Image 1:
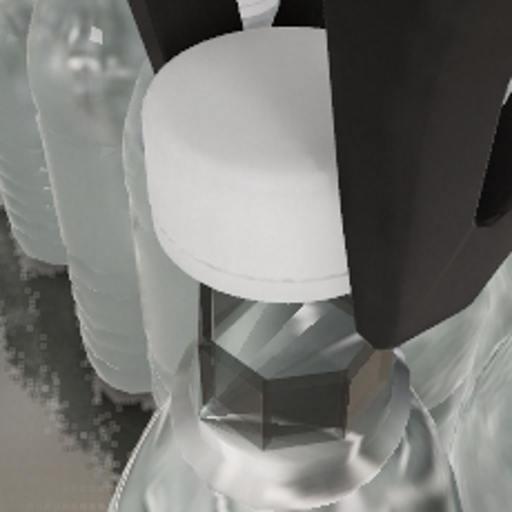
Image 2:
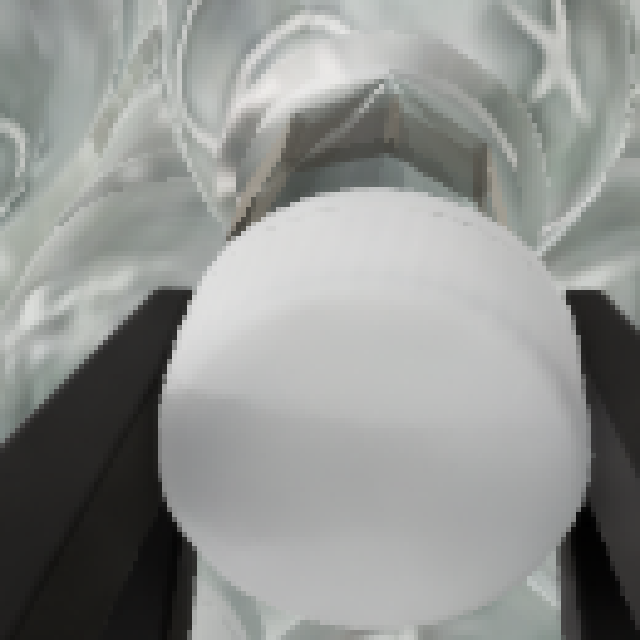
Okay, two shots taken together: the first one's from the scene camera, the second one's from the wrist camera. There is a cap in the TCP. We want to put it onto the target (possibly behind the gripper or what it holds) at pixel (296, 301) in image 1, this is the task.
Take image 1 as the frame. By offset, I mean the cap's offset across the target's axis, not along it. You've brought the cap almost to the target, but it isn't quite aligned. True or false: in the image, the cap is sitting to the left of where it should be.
True

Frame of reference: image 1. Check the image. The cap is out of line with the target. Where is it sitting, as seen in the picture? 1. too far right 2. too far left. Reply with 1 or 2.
2

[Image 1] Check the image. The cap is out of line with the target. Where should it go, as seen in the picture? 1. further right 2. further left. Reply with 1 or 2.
1

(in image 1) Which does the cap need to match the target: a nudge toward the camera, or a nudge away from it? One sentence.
It needs a nudge toward the camera.

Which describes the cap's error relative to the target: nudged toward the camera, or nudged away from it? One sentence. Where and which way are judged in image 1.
It's nudged away from the camera.

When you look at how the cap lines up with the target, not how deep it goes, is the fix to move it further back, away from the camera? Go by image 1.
No
